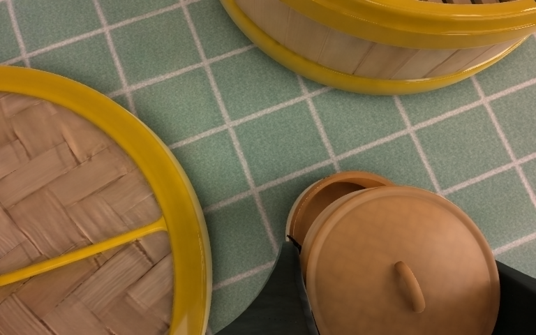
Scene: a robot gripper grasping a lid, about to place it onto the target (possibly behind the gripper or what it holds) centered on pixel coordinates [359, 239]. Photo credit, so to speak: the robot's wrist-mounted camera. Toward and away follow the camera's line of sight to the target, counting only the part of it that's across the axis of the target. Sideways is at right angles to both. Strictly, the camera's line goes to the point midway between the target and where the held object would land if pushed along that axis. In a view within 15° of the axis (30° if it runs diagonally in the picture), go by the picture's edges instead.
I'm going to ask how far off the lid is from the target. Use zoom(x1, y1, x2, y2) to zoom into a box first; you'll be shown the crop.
zoom(190, 65, 460, 335)
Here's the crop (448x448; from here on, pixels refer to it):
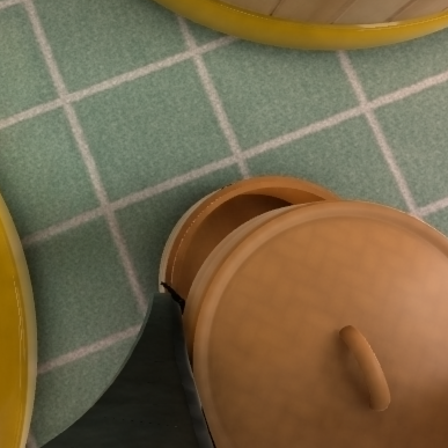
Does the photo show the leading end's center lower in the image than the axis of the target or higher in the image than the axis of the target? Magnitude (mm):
lower, 8 mm
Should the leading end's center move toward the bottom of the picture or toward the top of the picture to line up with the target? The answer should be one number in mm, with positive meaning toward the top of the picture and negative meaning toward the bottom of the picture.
+8
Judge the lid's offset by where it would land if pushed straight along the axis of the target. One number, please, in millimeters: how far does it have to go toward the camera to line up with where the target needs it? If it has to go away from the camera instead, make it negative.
+5 mm
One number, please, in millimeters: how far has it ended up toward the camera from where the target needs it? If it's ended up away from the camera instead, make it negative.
-5 mm
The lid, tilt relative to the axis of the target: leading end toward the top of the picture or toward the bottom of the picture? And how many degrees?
up, 1°
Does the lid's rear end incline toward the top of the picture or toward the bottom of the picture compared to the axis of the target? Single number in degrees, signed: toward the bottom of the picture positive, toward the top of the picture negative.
+1
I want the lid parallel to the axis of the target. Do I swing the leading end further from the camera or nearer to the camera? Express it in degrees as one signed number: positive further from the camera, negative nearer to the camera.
-1
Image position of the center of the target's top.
[280, 289]
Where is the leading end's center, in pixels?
[317, 341]
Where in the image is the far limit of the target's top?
[383, 336]
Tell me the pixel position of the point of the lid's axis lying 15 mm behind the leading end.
[347, 358]
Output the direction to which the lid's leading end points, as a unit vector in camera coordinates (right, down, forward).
[0.00, 0.12, 0.99]
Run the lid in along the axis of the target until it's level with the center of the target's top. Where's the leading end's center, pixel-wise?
[288, 325]
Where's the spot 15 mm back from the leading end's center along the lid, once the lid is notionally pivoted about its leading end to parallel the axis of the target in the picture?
[348, 358]
